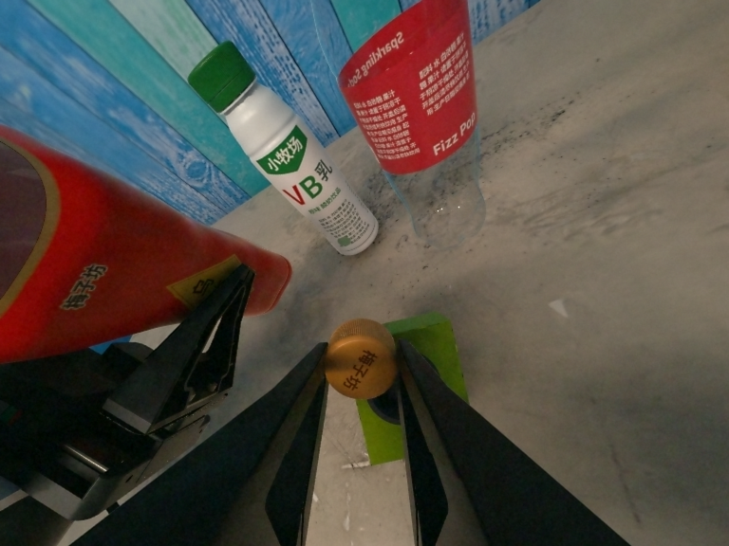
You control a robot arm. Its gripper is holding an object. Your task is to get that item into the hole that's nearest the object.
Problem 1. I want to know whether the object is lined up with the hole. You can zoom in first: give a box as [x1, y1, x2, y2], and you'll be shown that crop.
[230, 210, 460, 440]
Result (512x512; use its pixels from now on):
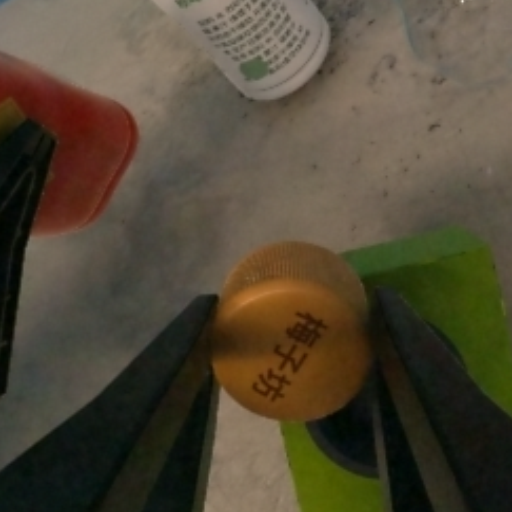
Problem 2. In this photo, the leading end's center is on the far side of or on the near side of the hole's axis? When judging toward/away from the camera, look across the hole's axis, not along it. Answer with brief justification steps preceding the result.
Leading end at (293, 307), hole at (385, 395)
Gap along the axis ≈ 7.7 mm
Pushed straight in, it lands at (294, 294)
Its miss has a component of 113.1 px to the near side
Scale that way ≈ 4.47 px/mm
Offset = 113.1 / 4.47 = 25.3 mm
Final answer: Near side
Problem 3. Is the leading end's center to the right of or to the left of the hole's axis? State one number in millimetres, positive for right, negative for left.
-16.4
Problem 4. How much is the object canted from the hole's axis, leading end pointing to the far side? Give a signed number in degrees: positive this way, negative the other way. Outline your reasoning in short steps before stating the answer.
Leading end at (293, 307)
10 mm back along its center line: (291, 338)
If it were straight, that would be at (292, 327)
The difference has a component of 11.9 px to the far side
At about 5.34 px/mm, that's 11.9 / 5.34 = 2.2 mm
Its tail end leans asin(2.2 / 10) = 13° that way, so its leading end points to the near side
Final answer: -13
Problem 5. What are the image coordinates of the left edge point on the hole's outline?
(311, 406)
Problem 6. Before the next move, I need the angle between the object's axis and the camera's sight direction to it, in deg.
33
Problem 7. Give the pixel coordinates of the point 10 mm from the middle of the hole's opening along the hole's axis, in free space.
(393, 422)
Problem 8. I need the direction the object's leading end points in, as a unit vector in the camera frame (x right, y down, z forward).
[0.02, -0.25, 0.97]
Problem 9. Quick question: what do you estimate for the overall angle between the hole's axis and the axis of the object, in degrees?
13
